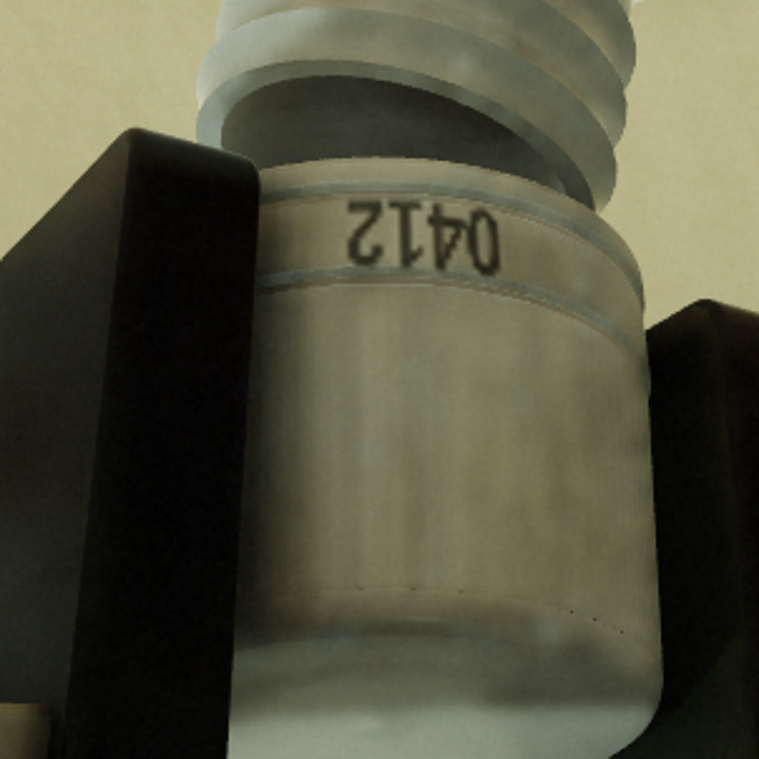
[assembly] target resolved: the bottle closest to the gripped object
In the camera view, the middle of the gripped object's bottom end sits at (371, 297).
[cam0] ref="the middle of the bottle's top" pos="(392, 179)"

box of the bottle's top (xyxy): [196, 59, 595, 285]
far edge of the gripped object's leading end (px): (344, 416)
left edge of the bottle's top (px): (193, 124)
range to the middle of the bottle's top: 12.0 cm
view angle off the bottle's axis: 61°
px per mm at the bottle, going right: 16.4
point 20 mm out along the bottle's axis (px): (308, 506)
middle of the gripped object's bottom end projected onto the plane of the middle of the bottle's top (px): (394, 207)

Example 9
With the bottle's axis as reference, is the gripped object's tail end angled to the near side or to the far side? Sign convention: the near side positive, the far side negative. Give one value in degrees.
3

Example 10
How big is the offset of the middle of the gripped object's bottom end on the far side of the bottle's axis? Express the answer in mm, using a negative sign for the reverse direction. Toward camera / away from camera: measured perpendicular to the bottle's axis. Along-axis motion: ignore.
3.3

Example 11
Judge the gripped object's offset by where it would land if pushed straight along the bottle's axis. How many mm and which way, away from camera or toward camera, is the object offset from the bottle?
3.3 mm away from the camera.

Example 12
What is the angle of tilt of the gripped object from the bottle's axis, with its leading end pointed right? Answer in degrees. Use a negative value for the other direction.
-14

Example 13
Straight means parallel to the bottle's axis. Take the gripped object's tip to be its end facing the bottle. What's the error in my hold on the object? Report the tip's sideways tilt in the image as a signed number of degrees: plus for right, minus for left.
-14°
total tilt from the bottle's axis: 14°
